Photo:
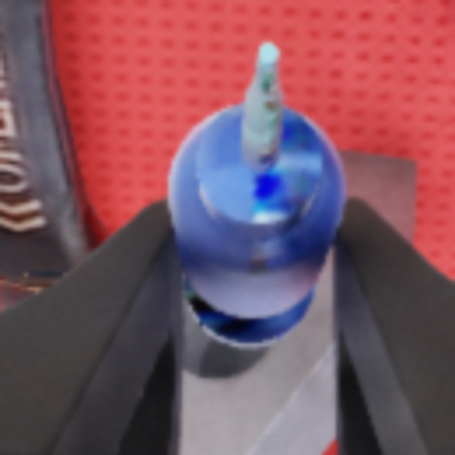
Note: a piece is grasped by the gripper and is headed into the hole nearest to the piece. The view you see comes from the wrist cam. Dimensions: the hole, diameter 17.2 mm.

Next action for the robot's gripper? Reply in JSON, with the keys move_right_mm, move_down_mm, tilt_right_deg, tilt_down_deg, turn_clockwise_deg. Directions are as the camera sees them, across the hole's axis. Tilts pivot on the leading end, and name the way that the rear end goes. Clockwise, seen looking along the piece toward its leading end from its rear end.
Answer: {"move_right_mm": -8.3, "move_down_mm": -2.3, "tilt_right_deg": -12, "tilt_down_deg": -14, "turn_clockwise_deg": 0}
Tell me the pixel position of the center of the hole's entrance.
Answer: (219, 321)
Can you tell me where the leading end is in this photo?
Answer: (248, 285)
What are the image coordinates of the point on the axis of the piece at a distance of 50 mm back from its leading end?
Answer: (254, 225)
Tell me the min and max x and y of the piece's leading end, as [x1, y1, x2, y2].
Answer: [185, 222, 312, 348]
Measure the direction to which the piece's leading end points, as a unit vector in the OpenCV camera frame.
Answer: [0.04, 0.11, 0.99]
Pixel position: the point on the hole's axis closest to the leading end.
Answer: (186, 274)
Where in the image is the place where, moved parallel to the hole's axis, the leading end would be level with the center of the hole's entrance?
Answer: (277, 331)
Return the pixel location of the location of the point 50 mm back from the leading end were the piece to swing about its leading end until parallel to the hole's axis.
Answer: (145, 116)
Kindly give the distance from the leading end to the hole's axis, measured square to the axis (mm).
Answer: 9 mm
